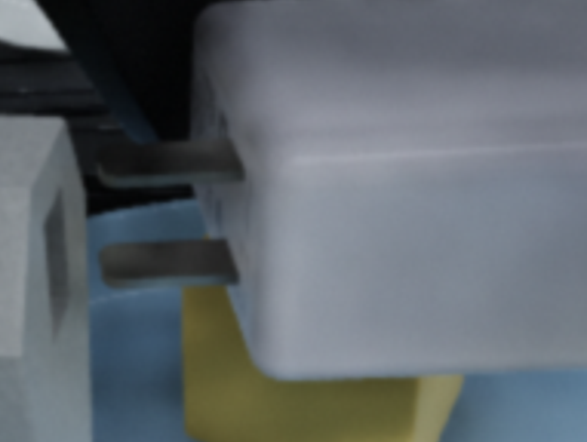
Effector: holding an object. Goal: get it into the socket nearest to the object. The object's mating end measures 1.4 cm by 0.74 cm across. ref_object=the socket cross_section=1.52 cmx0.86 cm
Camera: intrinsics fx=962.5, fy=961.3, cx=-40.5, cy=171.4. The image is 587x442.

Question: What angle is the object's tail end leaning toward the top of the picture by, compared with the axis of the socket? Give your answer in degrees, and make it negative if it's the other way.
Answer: 6.7
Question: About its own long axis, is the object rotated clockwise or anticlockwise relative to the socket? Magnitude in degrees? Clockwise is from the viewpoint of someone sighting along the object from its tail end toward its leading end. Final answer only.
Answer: 0.5° anticlockwise
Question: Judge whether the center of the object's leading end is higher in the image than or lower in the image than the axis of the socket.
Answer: Higher
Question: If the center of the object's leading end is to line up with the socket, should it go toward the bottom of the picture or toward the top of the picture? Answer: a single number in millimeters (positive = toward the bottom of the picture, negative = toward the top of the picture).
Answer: 5.3
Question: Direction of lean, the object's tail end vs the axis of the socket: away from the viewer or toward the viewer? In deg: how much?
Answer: 13.3° away
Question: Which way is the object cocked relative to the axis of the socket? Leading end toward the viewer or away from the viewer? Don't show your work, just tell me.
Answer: Toward
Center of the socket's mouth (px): (57, 264)
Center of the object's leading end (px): (99, 218)
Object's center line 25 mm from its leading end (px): (337, 206)
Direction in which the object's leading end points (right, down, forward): [-1.00, 0.05, 0.08]
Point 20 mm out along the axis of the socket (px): (251, 279)
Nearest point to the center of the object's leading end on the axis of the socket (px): (94, 267)
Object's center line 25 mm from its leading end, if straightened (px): (348, 233)
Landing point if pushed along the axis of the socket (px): (63, 215)
